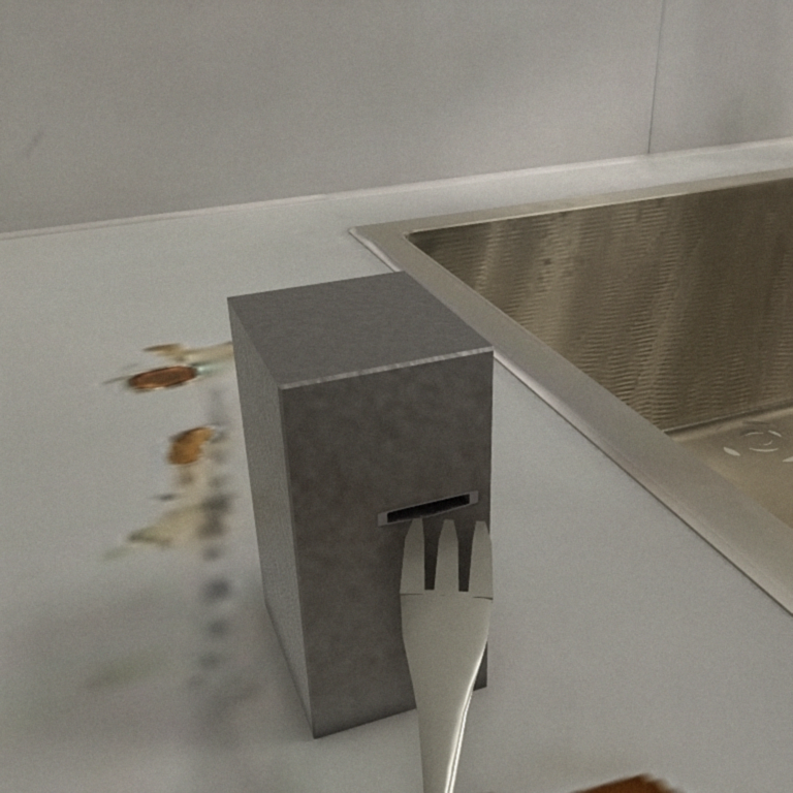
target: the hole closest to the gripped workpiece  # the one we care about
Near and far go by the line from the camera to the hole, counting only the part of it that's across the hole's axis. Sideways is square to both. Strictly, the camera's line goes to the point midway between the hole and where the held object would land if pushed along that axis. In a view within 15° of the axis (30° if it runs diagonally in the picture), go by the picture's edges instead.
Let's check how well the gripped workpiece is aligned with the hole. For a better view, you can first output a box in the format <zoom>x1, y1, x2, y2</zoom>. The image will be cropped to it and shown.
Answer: <zoom>320, 323, 790, 793</zoom>
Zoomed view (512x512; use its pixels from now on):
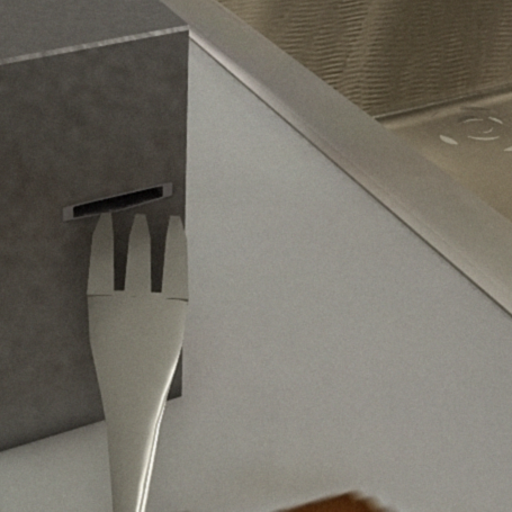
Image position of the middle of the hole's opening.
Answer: (118, 202)
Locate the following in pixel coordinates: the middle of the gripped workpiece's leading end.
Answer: (140, 217)
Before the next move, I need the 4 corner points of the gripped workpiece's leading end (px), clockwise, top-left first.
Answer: (99, 212), (181, 215), (181, 221), (99, 218)
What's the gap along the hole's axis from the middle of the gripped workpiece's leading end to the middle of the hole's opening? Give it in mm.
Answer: 4.9 mm
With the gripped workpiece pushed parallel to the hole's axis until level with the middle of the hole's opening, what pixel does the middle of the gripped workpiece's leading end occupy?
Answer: (129, 201)
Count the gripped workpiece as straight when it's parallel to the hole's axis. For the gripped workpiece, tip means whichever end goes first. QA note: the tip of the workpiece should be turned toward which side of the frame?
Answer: Left
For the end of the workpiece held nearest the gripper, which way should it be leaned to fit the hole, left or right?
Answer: right
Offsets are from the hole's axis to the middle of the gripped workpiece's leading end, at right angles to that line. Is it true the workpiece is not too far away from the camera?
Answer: No
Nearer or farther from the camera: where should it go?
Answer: nearer
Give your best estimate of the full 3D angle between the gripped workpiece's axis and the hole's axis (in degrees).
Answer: 27
